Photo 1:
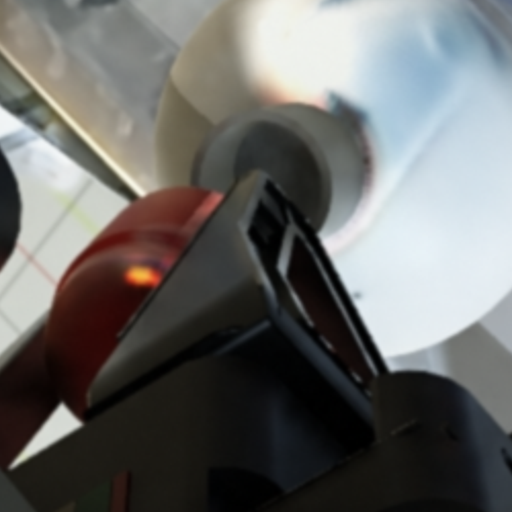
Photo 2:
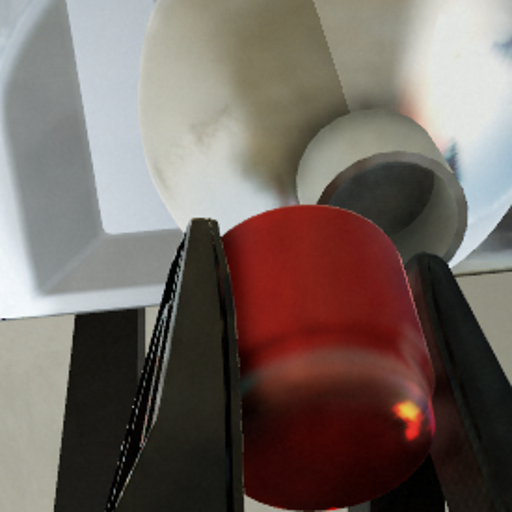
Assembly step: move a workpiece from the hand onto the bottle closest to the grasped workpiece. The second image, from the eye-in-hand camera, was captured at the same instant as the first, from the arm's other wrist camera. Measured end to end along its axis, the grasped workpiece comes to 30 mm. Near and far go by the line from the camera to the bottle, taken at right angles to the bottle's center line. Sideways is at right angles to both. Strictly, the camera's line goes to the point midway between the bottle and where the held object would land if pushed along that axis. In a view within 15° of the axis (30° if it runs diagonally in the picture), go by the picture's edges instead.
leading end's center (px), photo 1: (192, 278)
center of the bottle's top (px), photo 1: (259, 185)
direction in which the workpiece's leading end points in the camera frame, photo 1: [0.24, -0.13, 0.96]
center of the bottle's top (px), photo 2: (389, 225)
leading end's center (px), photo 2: (297, 281)
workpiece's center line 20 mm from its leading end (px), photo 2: (317, 391)
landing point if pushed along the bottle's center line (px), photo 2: (289, 252)
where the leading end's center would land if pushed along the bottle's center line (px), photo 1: (214, 268)
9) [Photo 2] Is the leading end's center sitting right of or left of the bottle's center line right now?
left
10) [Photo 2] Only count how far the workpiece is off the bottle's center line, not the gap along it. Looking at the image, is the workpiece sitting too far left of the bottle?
Yes
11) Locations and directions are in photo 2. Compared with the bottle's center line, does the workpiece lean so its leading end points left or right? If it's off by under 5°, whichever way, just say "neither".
neither
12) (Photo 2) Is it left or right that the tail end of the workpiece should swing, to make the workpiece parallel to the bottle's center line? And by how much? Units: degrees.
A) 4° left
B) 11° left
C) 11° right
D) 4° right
D
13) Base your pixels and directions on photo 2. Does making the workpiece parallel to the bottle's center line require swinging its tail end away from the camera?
no
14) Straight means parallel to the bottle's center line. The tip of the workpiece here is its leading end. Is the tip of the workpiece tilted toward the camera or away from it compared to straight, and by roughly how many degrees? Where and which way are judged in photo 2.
Toward the camera, 12°
